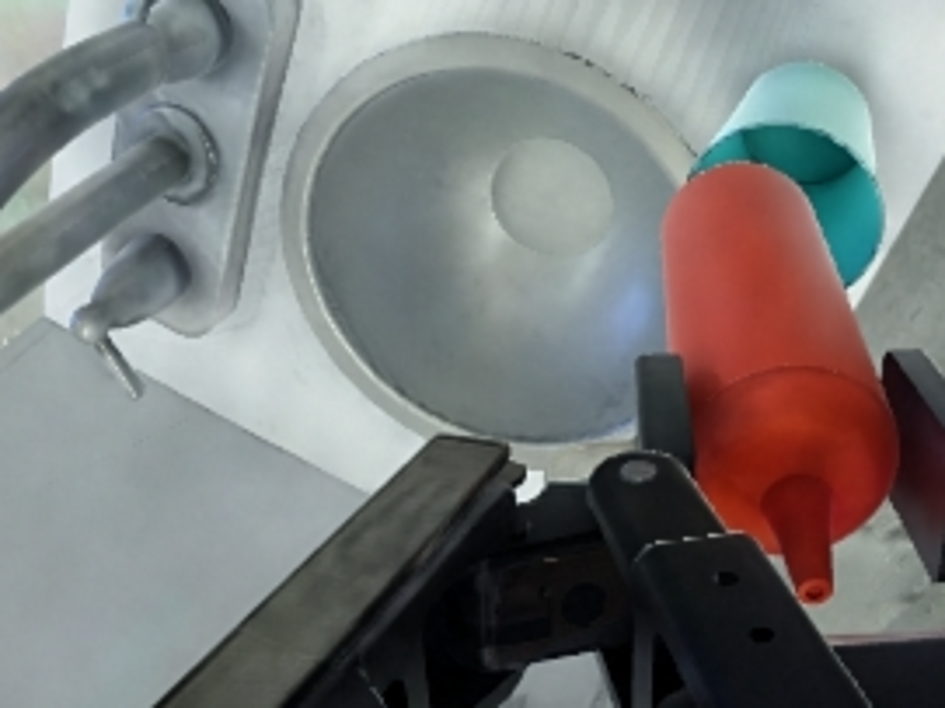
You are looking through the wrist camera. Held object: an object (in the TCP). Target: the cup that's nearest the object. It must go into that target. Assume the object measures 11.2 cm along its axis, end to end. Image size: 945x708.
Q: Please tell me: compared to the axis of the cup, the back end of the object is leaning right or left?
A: right
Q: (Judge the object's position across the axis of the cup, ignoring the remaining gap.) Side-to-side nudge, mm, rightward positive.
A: 8.8 mm
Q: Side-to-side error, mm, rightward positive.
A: -8.8 mm
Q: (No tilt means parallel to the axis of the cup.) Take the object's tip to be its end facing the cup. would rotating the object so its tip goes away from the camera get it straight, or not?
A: no
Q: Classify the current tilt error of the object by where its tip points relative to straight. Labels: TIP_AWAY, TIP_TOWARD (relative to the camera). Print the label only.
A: TIP_AWAY
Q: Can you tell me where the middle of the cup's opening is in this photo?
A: (782, 218)
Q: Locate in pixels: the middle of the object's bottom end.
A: (738, 231)
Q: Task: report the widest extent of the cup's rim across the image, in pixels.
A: 196 px
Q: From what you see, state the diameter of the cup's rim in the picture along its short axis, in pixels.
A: 177 px
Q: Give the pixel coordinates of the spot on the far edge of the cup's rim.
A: (757, 300)
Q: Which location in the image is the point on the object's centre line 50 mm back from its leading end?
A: (764, 349)
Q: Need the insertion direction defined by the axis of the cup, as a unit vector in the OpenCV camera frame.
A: [0.25, -0.46, 0.85]
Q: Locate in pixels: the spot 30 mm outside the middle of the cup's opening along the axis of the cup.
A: (767, 276)
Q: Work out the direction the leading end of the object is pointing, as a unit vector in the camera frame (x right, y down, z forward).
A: [0.02, -0.46, 0.89]
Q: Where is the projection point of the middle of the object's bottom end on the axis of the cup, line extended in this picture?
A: (773, 252)
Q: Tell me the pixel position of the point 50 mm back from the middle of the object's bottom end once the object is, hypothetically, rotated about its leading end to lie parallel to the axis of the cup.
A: (698, 349)
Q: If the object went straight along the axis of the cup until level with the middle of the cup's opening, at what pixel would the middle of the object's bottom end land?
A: (749, 198)
